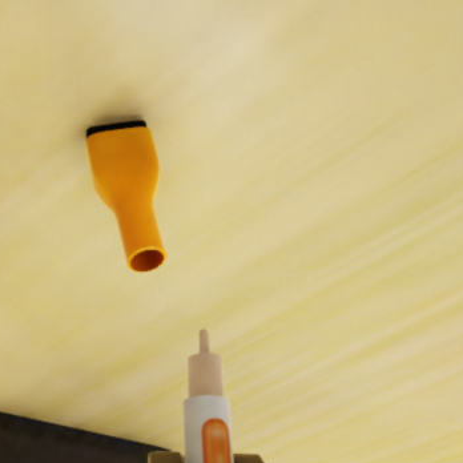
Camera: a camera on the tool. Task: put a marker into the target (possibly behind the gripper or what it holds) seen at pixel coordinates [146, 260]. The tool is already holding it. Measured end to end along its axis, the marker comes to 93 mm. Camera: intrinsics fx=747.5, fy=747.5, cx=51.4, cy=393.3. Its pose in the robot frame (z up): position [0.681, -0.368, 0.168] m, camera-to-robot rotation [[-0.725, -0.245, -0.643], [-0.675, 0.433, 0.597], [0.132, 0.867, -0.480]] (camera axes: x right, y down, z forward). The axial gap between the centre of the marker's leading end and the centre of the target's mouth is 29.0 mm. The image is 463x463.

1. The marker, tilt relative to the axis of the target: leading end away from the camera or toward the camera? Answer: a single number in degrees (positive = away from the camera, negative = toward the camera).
-7

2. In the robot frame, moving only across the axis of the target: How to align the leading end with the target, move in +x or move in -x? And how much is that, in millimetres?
-x, 2 mm

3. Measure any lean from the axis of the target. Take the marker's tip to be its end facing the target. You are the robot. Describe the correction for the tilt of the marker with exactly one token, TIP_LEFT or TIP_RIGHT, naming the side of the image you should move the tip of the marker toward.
TIP_LEFT

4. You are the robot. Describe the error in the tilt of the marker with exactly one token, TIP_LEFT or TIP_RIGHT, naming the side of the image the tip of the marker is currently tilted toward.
TIP_RIGHT

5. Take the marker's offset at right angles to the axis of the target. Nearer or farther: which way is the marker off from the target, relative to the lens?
Nearer

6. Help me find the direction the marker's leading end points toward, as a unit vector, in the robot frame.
[0.00, -0.24, -0.97]

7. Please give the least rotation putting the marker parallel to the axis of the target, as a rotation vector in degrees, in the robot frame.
[14, 0, 0]

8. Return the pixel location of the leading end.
(203, 329)

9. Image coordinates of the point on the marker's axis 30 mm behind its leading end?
(207, 456)

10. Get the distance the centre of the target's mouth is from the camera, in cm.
19.8 cm

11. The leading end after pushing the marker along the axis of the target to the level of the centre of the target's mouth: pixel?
(176, 232)

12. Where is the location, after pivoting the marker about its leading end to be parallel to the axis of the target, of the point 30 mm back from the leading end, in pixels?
(236, 447)
